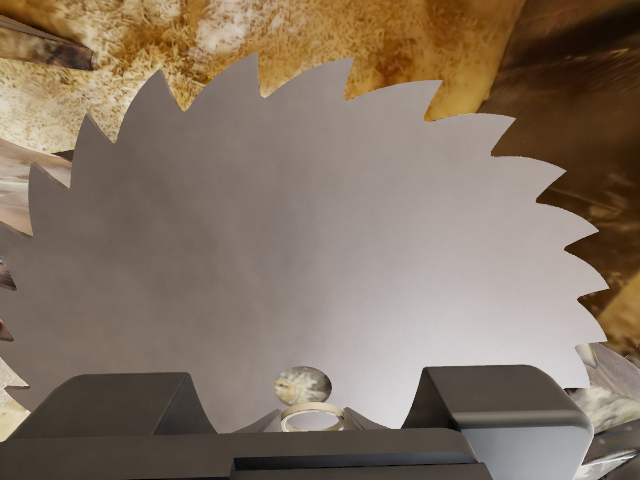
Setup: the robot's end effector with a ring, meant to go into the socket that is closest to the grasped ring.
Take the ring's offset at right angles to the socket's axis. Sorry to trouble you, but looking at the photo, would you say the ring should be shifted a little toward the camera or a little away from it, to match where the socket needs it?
away
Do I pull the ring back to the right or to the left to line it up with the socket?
left
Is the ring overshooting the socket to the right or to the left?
right
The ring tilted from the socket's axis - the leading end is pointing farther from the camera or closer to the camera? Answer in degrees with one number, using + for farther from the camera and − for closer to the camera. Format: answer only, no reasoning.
-14
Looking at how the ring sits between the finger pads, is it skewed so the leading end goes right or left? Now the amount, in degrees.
Can't tell exactly from this view: somewhere between 21° left and 12° right. I'd look again from closer, or from another side.
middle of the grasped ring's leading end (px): x=312, y=417
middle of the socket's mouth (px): x=302, y=388
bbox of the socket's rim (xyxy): [273, 366, 331, 409]
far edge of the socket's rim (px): x=302, y=409
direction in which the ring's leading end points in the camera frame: [-0.03, -0.60, 0.80]
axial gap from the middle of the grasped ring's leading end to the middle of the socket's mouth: 19.1 mm
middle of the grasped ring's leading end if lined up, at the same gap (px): x=301, y=421
